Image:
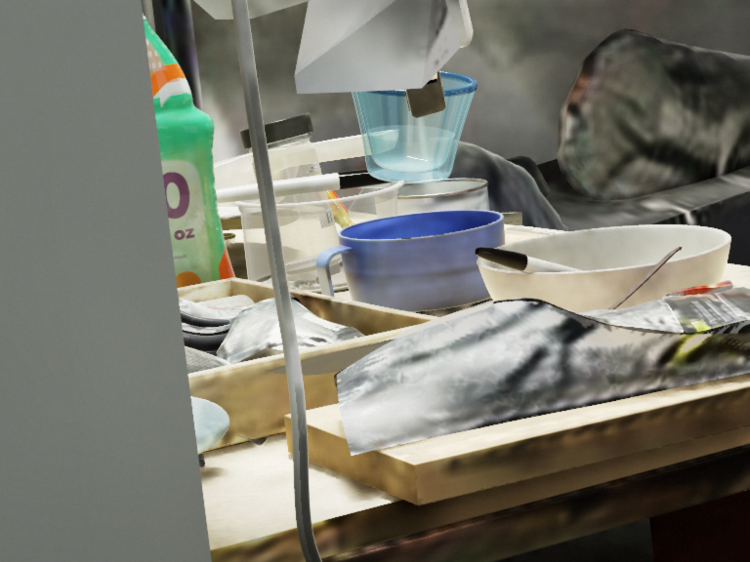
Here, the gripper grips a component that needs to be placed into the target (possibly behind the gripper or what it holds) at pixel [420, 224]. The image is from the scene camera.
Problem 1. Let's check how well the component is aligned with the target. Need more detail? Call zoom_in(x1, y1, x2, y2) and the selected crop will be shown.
zoom_in(220, 30, 540, 350)
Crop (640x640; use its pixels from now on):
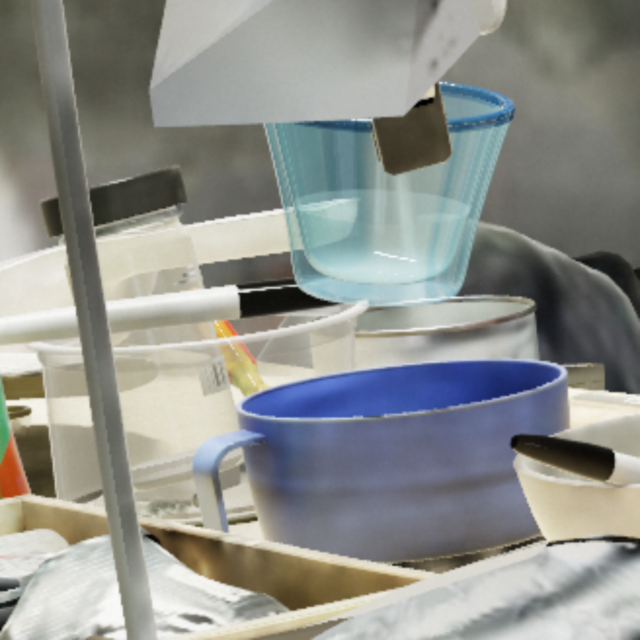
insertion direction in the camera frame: [0.11, 0.98, 0.17]
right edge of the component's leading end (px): (459, 293)
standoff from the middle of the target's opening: 33.9 mm
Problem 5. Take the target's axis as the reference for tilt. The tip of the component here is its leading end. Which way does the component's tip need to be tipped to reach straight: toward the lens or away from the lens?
Toward the lens, by 5°.
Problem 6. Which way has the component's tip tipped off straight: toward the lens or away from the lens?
Away from the lens, by 5°.
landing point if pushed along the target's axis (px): (389, 396)
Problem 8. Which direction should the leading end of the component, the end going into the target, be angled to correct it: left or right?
right
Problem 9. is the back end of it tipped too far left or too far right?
right
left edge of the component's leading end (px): (297, 288)
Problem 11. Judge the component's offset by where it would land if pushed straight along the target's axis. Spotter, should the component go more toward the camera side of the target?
No
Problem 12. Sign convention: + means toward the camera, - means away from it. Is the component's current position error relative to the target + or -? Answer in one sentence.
The error is +.
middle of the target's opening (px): (401, 388)
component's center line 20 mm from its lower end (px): (380, 228)
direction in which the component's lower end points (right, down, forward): [-0.03, 0.97, 0.25]
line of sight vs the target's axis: 81°
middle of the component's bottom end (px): (378, 291)
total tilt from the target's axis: 9°
